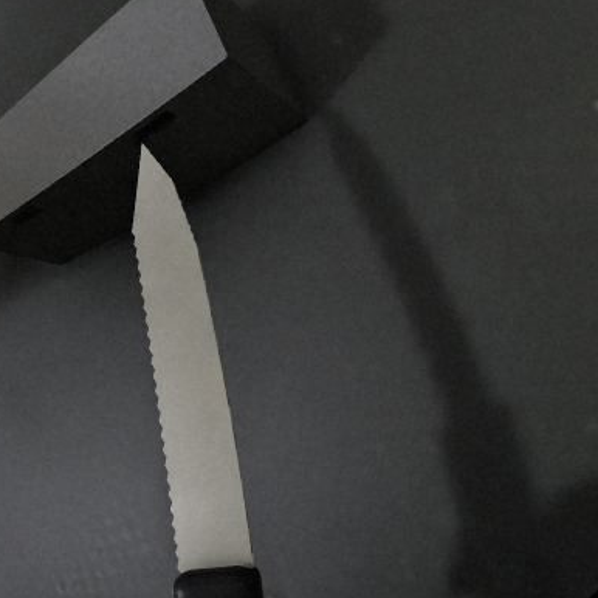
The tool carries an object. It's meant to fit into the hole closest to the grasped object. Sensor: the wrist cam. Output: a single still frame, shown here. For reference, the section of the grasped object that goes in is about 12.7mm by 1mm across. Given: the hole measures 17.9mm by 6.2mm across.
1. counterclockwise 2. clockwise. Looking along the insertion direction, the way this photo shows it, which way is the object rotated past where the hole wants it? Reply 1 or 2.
2

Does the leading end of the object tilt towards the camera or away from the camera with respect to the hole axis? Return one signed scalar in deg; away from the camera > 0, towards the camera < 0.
+3.8

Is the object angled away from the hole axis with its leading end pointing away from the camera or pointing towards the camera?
away

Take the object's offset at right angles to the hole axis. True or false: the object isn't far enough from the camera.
True

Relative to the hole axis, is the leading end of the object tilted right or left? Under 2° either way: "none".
none
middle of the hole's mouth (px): (150,130)
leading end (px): (143,143)
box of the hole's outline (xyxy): [121, 110, 180, 148]
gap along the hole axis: 6 mm
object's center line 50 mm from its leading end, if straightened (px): (182,320)
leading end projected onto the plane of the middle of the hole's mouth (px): (138,125)
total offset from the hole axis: 5 mm
